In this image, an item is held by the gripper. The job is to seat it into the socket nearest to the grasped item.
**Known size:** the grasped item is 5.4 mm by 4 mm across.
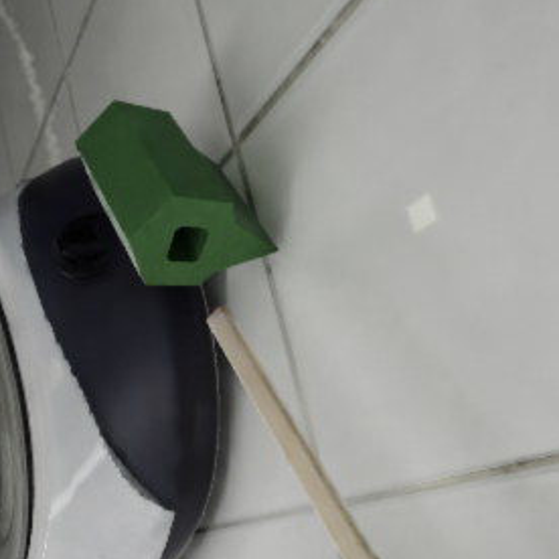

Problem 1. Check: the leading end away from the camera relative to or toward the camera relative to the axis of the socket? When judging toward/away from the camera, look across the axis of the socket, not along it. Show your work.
Leading end at (218, 315), socket at (187, 245)
Gap along the axis ≈ 25.5 mm
Pushed straight in, it lands at (176, 246)
Its miss has a component of 4.5 px toward the camera
Scale that way ≈ 2.99 px/mm
Offset = 4.5 / 2.99 = 1.5 mm
Answer: Toward
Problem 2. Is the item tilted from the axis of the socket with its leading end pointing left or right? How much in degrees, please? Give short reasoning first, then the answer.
Leading end at (218, 315)
50 mm back along its center line: (321, 492)
If it were straight, that would be at (323, 492)
The difference has a component of 1.2 px left
At about 5.18 px/mm, that's 1.2 / 5.18 = 0.2 mm
Its back end leans asin(0.2 / 50) = 0° that way
Answer: 0°
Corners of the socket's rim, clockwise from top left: (176, 225), (210, 228), (197, 262), (164, 261)
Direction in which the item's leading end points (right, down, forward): [-0.48, -0.75, 0.46]
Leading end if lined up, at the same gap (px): (229, 313)
